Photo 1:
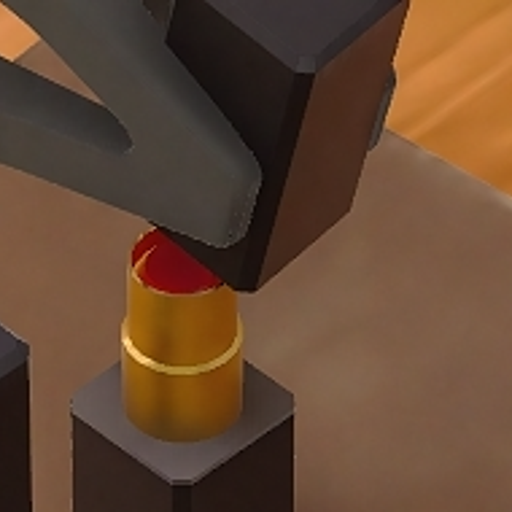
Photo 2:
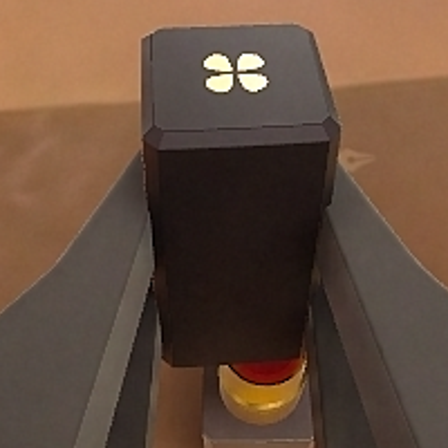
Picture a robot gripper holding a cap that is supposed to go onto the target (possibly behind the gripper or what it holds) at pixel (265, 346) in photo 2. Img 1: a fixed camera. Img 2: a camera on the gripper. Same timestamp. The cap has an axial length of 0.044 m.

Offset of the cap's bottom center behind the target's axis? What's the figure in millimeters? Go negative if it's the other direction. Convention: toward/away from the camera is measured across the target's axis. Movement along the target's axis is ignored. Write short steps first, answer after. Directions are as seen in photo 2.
Photo 2: bottom at (229, 305), target at (265, 346)
Photo 1: bottom at (237, 199), target at (182, 259)
Let g be the gap along the axis, d the offset away from photo 2's camera, and s the offset to the right in photo 2
s ≈ -5.7 mm
In photo 2 it looks 5.5 mm out along the axis: 0.32 g + 0.94 d + 0.07 s = 5.5
In photo 1 it looks 7.0 mm out along the axis: 0.72 g - 0.52 d - 0.45 s = 7.0
Solving: g = 8.6 mm, d = 3.4 mm
Answer: +3.4
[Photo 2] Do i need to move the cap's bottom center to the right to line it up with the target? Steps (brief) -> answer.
Bottom at (229, 305), target at (265, 346)
Gap along the axis ≈ 8.5 mm
Pushed straight on, it lands at (229, 325)
Its miss has a component of 37.1 px to the left
Scale that way ≈ 6.51 px/mm
Offset = 37.1 / 6.51 = 5.7 mm
Answer: yes
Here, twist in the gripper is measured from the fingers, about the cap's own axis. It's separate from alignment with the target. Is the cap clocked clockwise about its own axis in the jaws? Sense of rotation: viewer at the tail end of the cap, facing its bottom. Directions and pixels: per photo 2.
no
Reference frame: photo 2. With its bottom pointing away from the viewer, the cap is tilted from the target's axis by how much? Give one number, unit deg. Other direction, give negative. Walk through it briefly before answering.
Bottom at (229, 305)
30 mm back along its center line: (233, 162)
If it were straight, that would be at (229, 210)
The difference has a component of 51.1 px away from the viewer
At about 7.29 px/mm, that's 51.1 / 7.29 = 7.0 mm
Its tail end leans asin(7.0 / 30) = 13° that way, so its bottom points toward the viewer
Answer: -13
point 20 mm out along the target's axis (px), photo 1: (182, 134)
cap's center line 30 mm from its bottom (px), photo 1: (278, 44)
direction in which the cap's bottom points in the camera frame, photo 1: [-0.13, 0.55, 0.82]
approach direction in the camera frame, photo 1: [0.02, 0.69, 0.72]
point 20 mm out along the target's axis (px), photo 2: (271, 299)
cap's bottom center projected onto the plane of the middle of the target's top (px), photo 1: (236, 251)
